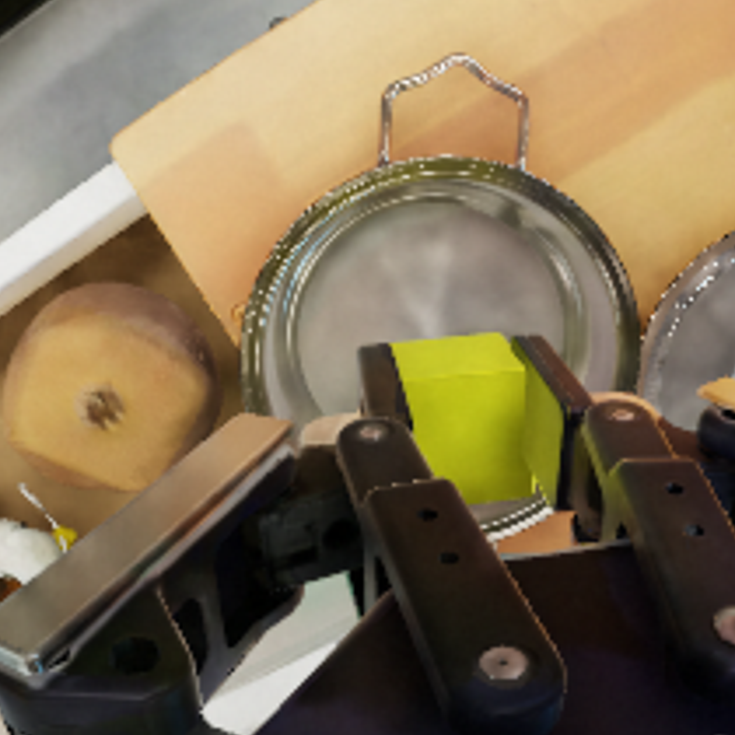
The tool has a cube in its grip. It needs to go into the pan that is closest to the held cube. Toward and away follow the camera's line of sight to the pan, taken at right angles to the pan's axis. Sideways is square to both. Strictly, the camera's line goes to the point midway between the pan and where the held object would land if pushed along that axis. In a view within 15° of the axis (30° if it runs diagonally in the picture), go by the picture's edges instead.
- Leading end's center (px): (442, 397)
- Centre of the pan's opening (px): (446, 365)
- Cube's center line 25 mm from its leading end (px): (462, 440)
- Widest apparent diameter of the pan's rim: 393 px
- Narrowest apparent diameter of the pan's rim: 375 px
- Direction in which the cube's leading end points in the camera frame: [-0.03, -0.25, 0.97]

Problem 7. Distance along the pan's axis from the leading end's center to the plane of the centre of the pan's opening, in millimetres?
Hard to tell at this size: roughly 2 to 23 mm. A closer look would help.
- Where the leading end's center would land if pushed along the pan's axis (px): (437, 385)

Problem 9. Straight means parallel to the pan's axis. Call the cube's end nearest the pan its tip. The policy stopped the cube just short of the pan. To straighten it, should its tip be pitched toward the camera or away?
Its tip should be pitched away from the camera.

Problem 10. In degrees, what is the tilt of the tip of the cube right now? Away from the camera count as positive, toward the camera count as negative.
-4.5°

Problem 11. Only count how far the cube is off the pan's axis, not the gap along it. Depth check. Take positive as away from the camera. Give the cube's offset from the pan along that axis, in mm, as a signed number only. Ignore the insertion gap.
+3.6

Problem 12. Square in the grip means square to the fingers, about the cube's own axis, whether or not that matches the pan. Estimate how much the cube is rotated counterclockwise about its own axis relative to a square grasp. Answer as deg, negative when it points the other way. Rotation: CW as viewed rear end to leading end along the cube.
2.2
